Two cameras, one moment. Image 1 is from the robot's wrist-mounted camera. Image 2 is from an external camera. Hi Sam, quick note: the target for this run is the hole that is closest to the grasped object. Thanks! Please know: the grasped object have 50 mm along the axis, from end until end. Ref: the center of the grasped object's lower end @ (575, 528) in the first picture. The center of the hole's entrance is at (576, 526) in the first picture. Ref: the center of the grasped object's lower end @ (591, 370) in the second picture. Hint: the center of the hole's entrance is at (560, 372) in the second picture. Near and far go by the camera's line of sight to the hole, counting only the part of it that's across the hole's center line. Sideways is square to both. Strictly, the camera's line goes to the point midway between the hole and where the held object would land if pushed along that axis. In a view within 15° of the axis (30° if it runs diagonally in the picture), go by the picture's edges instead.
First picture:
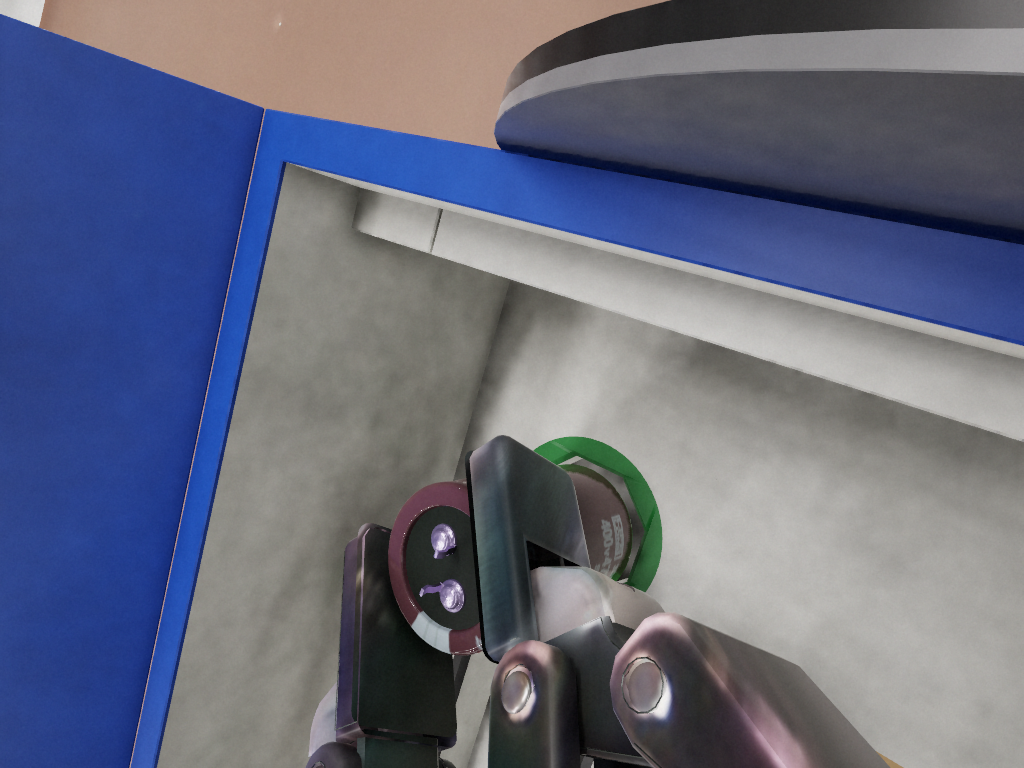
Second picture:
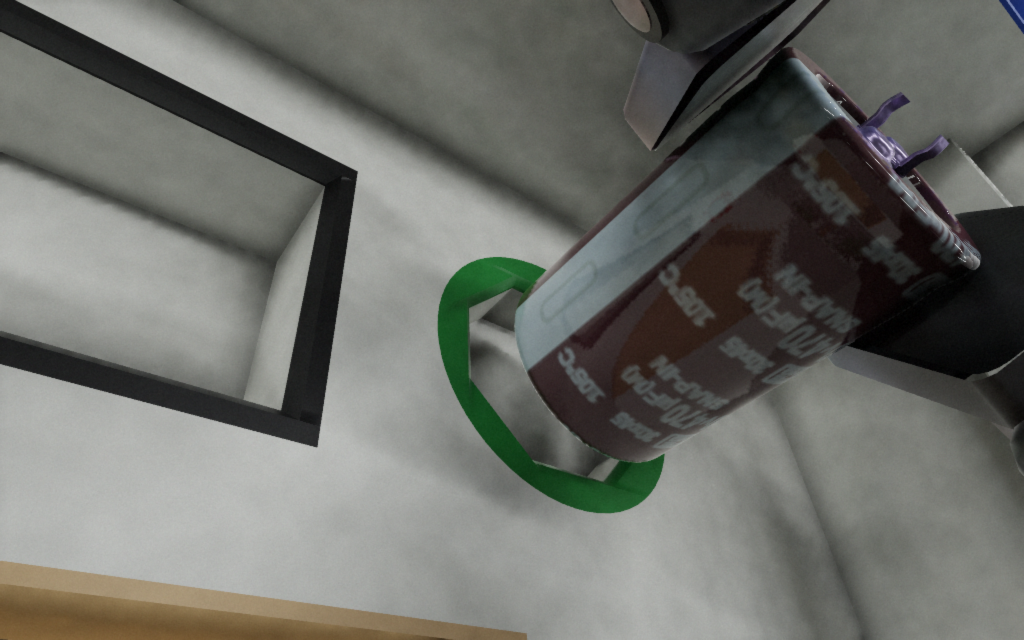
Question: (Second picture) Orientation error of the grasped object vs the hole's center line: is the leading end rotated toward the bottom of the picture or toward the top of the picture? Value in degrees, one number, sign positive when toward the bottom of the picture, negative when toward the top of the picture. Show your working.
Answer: Leading end at (591, 370)
50 mm back along its center line: (921, 121)
If it were straight, that would be at (921, 122)
The difference has a component of 0.4 px toward the top of the picture
At about 9.96 px/mm, that's 0.4 / 9.96 = 0.0 mm
Its tail end leans asin(0.0 / 50) = 0° that way
=> 0
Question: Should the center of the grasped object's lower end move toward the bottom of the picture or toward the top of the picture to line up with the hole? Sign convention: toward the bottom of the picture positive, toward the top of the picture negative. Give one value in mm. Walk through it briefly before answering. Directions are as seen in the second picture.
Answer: Leading end at (591, 370), hole at (560, 372)
Gap along the axis ≈ 4.9 mm
Pushed straight in, it lands at (570, 386)
Its miss has a component of 17.1 px toward the bottom of the picture
Scale that way ≈ 6.64 px/mm
Offset = 17.1 / 6.64 = 2.6 mm
=> -2.6
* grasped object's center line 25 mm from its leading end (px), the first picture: (514, 547)
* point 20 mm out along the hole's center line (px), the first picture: (531, 541)
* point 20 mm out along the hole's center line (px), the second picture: (656, 297)
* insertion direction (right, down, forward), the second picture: [-0.60, 0.55, 0.59]
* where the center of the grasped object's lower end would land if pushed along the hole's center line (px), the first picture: (585, 525)
